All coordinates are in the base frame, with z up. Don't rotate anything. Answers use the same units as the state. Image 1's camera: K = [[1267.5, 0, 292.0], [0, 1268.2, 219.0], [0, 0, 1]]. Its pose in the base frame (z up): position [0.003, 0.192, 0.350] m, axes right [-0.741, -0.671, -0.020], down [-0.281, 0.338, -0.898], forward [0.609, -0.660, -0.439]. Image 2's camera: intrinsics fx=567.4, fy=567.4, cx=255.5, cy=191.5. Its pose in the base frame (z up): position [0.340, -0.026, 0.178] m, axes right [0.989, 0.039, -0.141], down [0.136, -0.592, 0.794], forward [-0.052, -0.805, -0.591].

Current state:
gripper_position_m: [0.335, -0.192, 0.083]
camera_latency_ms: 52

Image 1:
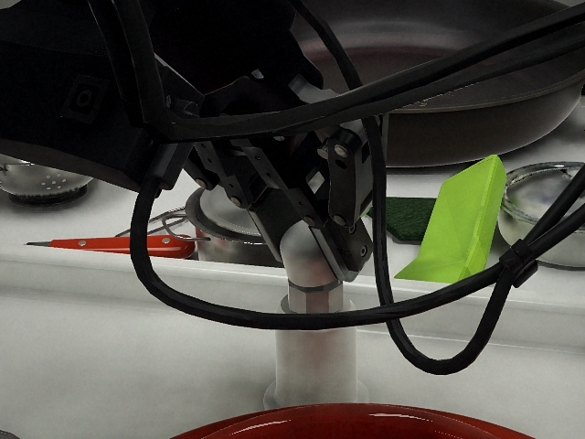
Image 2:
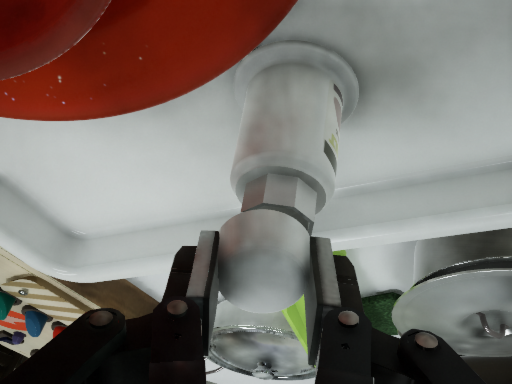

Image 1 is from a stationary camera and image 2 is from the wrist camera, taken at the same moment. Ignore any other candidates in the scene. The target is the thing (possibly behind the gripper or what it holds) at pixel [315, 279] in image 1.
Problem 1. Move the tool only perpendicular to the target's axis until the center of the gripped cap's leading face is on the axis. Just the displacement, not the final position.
[0.003, 0.000, 0.000]
